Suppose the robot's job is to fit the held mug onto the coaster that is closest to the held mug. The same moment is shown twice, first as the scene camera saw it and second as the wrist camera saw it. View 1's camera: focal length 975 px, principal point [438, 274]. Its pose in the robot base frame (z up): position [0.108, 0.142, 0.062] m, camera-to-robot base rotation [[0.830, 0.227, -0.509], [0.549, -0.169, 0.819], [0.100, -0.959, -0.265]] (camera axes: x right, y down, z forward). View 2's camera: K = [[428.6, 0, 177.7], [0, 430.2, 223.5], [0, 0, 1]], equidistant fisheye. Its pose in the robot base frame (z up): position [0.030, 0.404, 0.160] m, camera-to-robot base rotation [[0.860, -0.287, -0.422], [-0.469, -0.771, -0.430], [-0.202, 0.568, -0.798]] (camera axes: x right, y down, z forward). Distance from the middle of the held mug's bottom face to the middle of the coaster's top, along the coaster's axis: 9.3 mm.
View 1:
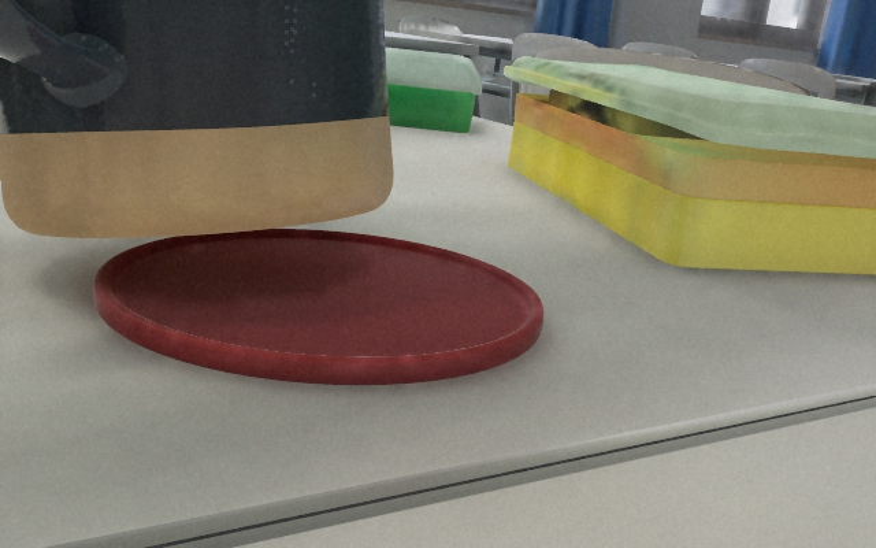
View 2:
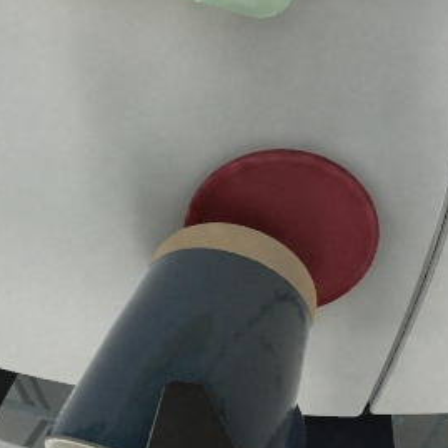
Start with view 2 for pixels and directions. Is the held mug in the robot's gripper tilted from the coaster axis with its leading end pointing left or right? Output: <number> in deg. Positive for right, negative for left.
10
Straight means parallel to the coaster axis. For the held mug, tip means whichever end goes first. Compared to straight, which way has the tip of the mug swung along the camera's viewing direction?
Toward the camera
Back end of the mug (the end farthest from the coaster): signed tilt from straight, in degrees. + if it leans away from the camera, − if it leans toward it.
4°
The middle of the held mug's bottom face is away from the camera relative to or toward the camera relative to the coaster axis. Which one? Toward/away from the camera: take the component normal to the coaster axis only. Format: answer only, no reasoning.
Away
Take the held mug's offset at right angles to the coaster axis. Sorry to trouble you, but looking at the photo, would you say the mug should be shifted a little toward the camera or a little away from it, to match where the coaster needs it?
toward
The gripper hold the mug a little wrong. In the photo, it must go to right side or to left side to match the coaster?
Right side
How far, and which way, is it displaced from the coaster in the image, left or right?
20 mm left
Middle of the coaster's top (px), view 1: [326, 280]
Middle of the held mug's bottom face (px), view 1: [209, 216]
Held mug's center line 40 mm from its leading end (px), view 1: [192, 20]
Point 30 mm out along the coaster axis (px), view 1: [336, 134]
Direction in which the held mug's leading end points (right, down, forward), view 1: [0.05, 0.99, 0.16]
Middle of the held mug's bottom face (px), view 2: [234, 285]
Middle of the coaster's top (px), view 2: [281, 244]
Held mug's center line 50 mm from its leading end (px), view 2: [199, 374]
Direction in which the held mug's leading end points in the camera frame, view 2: [0.36, -0.60, 0.71]
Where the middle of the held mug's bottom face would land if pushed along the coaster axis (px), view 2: [236, 272]
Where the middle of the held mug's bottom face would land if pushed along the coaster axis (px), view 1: [207, 259]
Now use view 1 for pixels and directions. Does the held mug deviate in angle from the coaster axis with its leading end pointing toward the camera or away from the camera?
Toward
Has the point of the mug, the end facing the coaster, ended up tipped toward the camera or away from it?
Toward the camera
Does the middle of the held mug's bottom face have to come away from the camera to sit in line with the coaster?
No
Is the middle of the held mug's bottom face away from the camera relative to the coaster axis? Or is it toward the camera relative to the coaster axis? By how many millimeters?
Away, 11 mm
